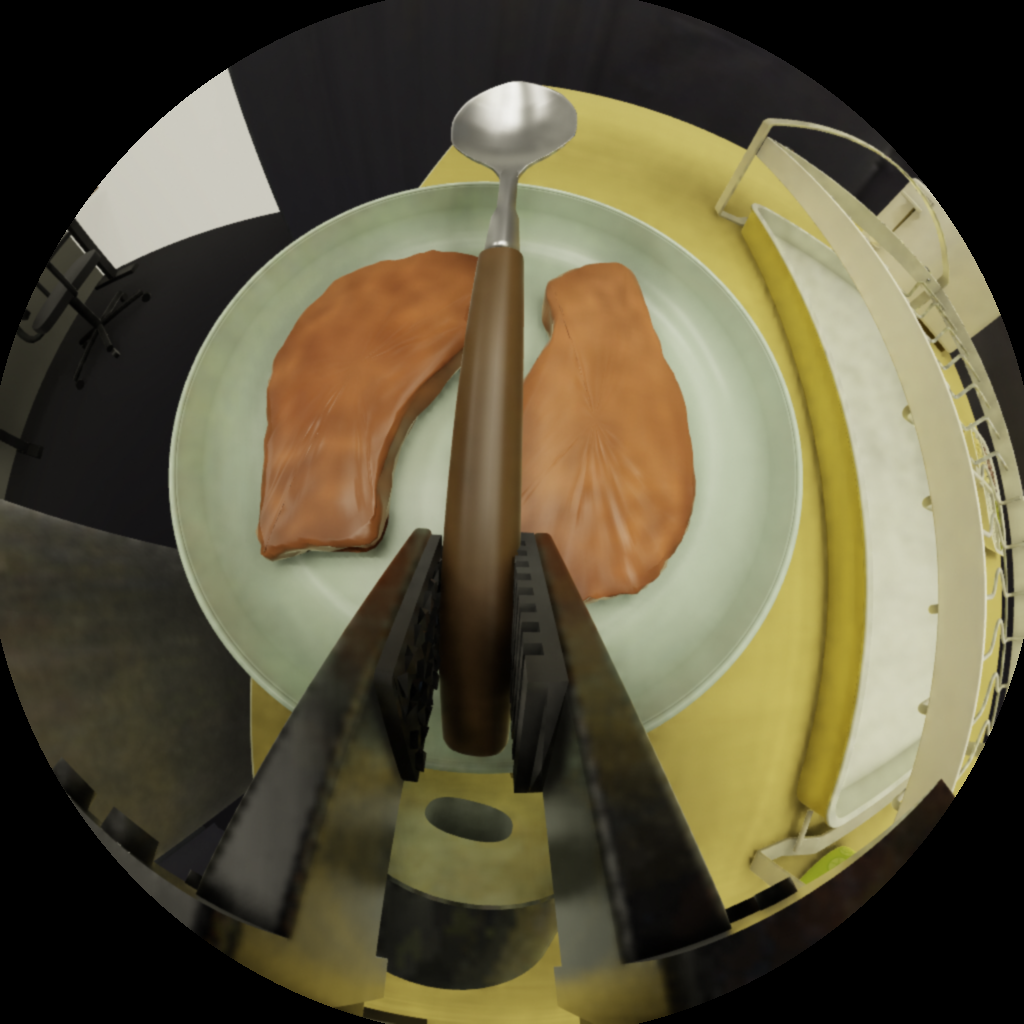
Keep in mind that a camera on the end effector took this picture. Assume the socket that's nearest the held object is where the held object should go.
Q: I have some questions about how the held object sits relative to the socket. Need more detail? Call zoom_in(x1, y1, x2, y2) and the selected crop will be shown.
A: zoom_in(230, 574, 680, 1024)
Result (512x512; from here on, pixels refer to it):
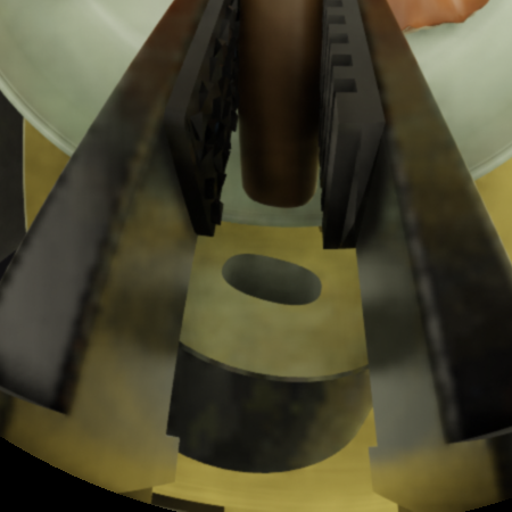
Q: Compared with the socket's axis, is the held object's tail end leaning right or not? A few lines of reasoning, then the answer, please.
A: Leading end at (279,198)
30 mm back along its center line: (283,41)
If it were straight, that would be at (317,40)
The difference has a component of 30.9 px left
At about 6.11 px/mm, that's 30.9 / 6.11 = 5.1 mm
Its tail end leans asin(5.1 / 30) = 10° that way, so its leading end points right
=> No
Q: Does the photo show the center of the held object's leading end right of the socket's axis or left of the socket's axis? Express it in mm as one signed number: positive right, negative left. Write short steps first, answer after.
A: Leading end at (279,198), socket at (272,278)
Gap along the axis ≈ 16.6 mm
Pushed straight in, it lands at (261,269)
Its miss has a component of 12.8 px left
Scale that way ≈ 5.44 px/mm
Offset = 12.8 / 5.44 = 2.4 mm
=> -2.4
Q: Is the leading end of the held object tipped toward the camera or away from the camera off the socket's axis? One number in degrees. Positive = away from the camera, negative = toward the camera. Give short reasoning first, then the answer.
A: If it were straight, the held object would be seen about 66° from end-on
It's seen about 53° from end-on
Its tail end leans 66 - 53 = 13° toward the camera, so its leading end points away from the camera
=> 13
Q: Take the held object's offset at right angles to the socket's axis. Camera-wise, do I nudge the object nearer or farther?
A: nearer
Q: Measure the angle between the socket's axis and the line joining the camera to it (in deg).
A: 55 degrees
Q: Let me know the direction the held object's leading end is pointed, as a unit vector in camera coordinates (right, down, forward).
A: [-0.05, 1.00, -0.02]
